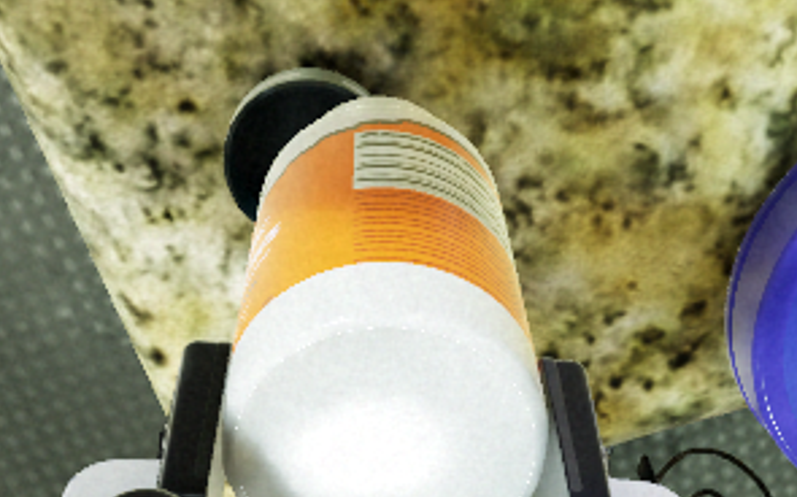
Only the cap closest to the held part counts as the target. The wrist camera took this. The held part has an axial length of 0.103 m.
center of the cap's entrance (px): (309, 165)
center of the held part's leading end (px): (379, 174)
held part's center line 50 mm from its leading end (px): (381, 282)
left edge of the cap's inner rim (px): (227, 162)
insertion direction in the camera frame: [-0.07, -0.44, 0.90]
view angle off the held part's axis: 24°
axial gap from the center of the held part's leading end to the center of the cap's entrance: 8.4 mm
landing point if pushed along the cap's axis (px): (378, 163)
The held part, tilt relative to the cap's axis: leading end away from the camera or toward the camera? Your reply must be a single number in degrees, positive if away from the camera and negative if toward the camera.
-6
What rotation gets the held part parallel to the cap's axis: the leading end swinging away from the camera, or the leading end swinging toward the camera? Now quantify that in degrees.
away, 6°
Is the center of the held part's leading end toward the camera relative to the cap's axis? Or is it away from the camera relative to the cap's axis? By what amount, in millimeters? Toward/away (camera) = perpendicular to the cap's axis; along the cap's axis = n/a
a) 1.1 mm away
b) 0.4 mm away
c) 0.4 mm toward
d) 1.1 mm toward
d
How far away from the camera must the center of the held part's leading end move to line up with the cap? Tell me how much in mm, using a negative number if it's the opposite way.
1.1
